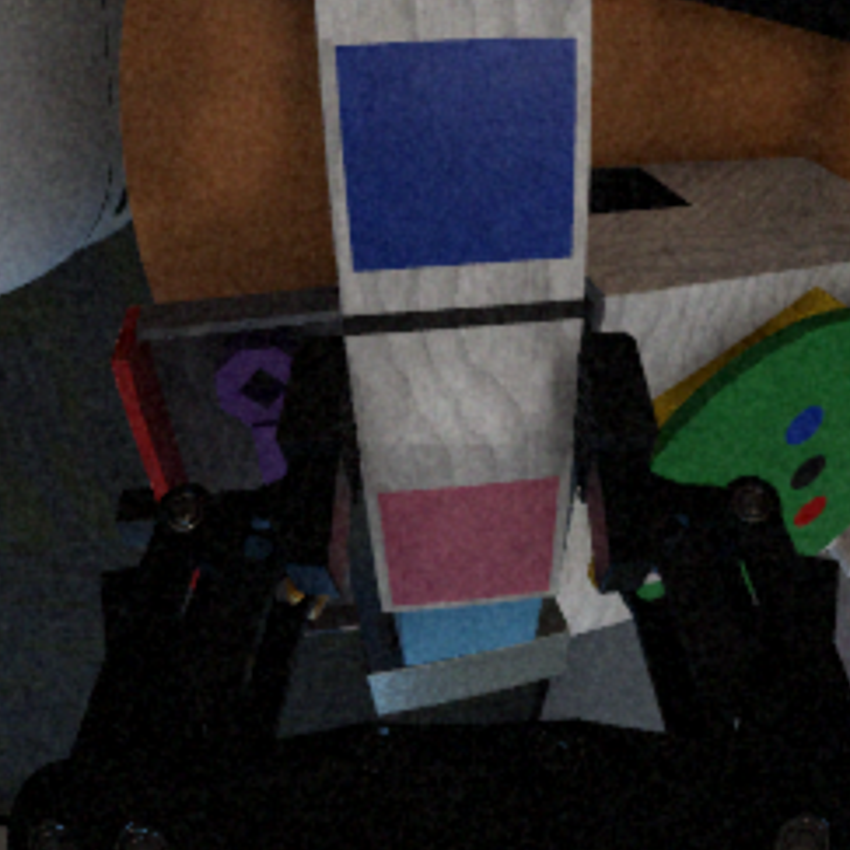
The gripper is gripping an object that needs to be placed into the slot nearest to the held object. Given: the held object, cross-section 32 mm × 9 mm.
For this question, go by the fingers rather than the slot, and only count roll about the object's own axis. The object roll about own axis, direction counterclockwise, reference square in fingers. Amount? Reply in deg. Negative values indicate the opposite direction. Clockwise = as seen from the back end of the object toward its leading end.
6
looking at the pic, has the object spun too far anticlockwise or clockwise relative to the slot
clockwise
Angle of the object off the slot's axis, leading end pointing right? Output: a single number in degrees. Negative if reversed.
0
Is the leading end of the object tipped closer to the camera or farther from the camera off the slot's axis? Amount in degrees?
4 degrees closer
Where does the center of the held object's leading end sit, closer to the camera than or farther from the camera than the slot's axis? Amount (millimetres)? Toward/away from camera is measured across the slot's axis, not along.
20.1 mm closer
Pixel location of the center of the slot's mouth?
(455, 617)
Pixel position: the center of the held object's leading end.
(469, 588)
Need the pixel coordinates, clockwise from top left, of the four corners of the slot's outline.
(386, 614), (513, 588), (525, 618), (393, 646)
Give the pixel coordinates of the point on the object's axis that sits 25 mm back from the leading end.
(466, 490)
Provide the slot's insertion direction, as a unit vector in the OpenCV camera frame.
[0.02, 0.89, 0.46]
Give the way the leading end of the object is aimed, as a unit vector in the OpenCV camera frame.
[0.03, 0.92, 0.39]
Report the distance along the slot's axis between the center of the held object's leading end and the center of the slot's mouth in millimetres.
41.2 mm
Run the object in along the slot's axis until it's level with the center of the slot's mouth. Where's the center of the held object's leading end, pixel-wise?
(469, 687)
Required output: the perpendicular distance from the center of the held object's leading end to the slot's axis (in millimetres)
20.4
